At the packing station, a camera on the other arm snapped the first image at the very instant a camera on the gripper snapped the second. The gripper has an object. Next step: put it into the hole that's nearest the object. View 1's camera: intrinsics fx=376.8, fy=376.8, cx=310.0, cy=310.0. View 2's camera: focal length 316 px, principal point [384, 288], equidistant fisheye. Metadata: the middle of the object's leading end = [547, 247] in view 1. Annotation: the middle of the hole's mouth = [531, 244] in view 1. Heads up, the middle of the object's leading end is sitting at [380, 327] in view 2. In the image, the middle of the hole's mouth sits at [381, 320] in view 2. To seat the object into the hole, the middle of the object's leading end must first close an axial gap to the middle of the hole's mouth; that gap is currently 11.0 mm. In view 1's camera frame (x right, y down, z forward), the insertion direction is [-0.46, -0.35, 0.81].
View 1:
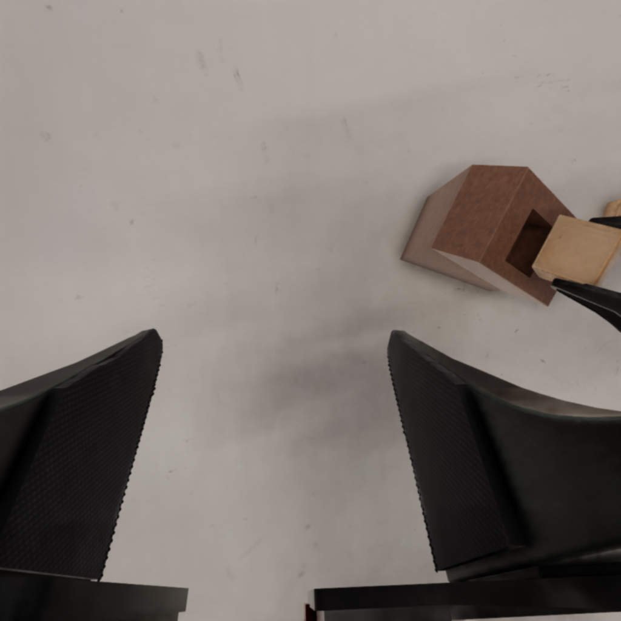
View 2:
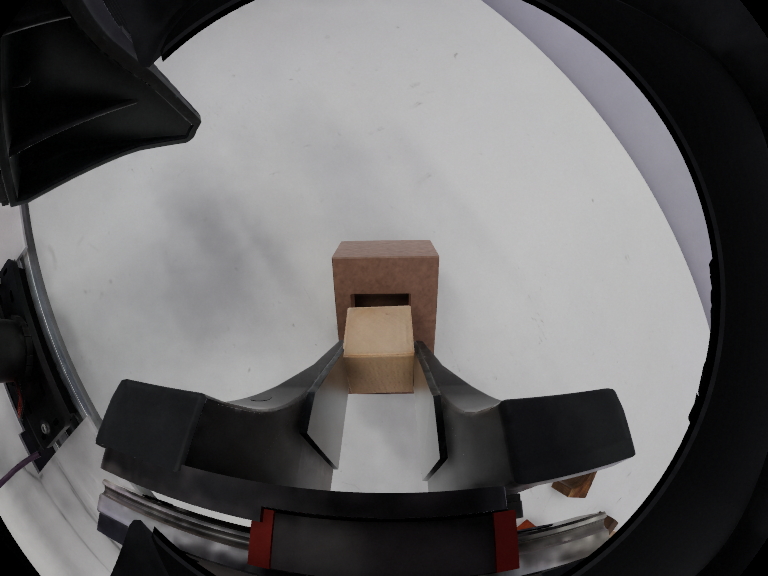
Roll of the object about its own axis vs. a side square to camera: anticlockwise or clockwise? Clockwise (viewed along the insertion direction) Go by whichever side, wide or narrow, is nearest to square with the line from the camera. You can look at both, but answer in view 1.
clockwise
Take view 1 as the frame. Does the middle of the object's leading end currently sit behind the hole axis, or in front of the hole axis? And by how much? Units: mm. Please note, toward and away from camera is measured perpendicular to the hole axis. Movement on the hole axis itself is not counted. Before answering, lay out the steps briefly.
View 1: leading end at [547, 247], hole at [531, 244]
View 2: leading end at [380, 327], hole at [381, 320]
Let g be the gap along the axis, d the offset away from view 1's camera, and s the offset downward in view 1
s ≈ -0.5 mm
In view 1 it looks 8.4 mm out along the axis: 0.86 g + 0.51 d = 8.4
In view 2 it looks 3.3 mm out along the axis: 0.46 g + 0.84 d + 0.27 s = 3.3
Solving: g = 10.9 mm, d = -1.9 mm
So: 1.9 mm in front
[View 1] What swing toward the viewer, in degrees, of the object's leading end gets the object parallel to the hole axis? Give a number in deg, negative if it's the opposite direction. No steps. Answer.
-18
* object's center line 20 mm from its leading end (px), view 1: [587, 259]
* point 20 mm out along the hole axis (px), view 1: [565, 252]
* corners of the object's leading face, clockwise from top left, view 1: [559, 213], [563, 229], [538, 277], [530, 266]
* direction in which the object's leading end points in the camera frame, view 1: [-0.69, -0.41, 0.59]
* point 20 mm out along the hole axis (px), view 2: [380, 339]
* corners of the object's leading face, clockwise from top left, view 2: [347, 306], [410, 304], [410, 344], [354, 346]
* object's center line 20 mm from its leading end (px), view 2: [380, 358]
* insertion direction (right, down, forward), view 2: [0.01, -0.37, 0.93]
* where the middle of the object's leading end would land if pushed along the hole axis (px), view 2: [381, 317]
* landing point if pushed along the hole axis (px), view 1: [529, 243]
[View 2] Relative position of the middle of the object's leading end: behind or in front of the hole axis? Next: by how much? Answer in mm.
2.0 mm in front
